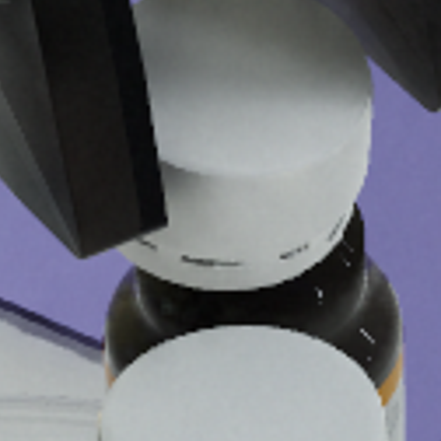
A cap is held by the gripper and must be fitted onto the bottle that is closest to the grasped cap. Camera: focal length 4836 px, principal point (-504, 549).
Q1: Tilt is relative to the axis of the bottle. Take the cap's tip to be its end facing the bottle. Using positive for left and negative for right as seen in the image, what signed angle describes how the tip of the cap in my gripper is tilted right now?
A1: 6°

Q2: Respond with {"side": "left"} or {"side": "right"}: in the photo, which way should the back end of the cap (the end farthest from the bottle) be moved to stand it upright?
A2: {"side": "left"}

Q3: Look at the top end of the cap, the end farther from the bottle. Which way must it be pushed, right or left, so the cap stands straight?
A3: Left

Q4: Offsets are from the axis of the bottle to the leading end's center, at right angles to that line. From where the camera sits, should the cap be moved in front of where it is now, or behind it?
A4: behind

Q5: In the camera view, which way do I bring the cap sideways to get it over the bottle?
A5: To the right

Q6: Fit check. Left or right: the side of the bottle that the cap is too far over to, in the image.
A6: Left

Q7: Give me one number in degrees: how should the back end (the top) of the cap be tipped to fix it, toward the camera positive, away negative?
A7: -8°

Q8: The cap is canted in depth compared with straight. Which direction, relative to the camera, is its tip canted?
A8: Away from the camera
